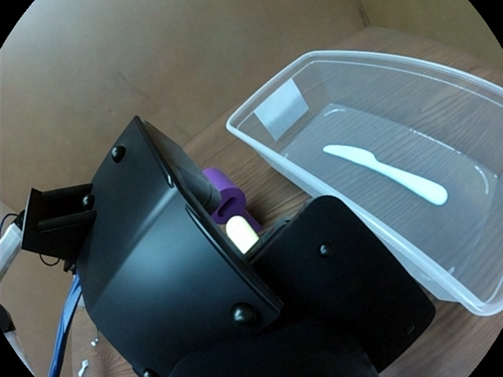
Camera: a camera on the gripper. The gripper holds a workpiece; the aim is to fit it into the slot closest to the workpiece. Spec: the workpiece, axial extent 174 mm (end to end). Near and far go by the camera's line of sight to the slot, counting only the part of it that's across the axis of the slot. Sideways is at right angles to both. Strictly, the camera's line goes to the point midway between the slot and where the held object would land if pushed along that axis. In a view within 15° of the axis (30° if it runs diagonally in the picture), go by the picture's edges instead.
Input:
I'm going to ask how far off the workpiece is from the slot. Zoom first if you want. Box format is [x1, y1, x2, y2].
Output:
[170, 170, 270, 270]
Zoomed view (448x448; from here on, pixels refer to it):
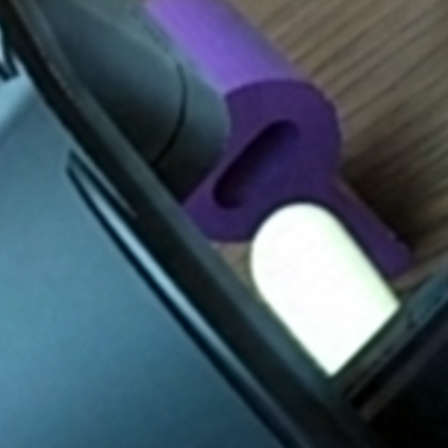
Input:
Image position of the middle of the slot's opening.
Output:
[256, 165]
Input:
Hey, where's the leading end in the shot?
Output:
[272, 224]
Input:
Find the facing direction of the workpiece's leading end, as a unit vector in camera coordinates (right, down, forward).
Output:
[-0.52, -0.45, 0.73]
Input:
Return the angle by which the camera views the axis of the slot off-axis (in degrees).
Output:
41 degrees
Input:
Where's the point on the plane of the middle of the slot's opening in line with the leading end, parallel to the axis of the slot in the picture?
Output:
[242, 184]
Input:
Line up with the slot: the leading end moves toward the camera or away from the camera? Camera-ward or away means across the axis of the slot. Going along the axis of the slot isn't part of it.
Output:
toward
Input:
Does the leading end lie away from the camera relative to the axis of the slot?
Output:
yes
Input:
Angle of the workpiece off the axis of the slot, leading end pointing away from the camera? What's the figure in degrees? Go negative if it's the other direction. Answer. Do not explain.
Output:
-1
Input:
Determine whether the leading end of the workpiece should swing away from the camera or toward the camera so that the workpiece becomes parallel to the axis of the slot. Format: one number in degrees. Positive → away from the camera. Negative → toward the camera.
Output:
1
